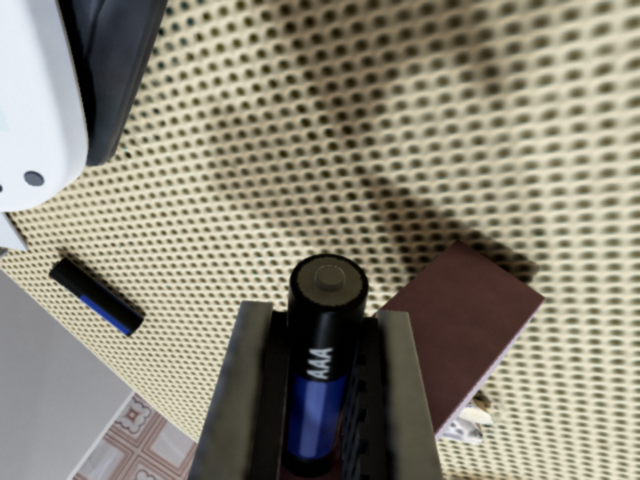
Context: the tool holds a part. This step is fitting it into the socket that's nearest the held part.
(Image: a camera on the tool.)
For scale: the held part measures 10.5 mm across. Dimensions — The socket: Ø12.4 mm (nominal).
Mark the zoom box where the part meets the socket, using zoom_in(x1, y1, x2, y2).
zoom_in(160, 250, 390, 480)
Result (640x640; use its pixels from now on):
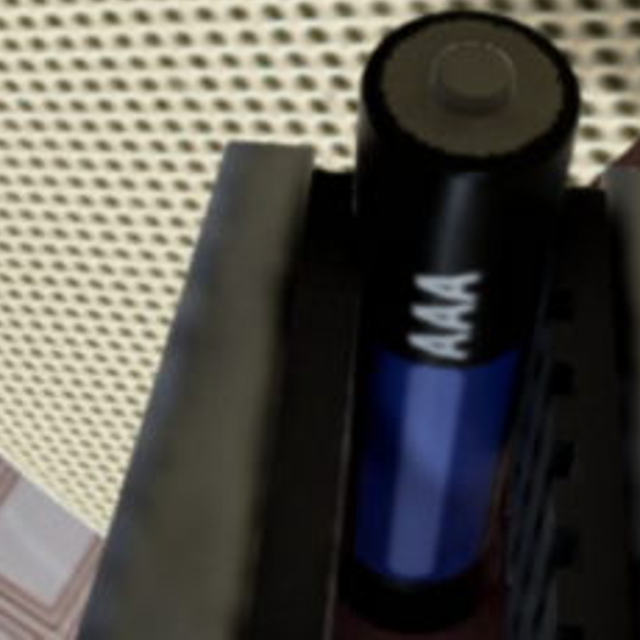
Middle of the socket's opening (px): (412, 540)
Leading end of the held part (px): (414, 519)
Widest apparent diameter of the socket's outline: 187 px
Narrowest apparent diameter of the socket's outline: 177 px
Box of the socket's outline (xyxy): [320, 453, 503, 634]
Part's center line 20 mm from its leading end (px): (436, 355)
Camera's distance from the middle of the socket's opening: 11.1 cm
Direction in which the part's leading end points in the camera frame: [-0.08, 0.72, 0.69]
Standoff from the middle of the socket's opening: 3 mm
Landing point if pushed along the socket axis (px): (408, 537)

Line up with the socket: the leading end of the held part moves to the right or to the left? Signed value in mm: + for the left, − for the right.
0

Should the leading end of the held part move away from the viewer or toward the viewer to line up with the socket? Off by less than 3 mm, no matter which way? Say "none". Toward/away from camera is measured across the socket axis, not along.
none

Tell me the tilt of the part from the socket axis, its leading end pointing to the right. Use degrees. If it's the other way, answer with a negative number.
4.1

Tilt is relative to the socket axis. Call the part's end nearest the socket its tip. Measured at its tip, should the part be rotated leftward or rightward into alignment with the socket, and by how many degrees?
Leftward, 4.1°

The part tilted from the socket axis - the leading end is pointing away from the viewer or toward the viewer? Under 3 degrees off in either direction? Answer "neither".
neither
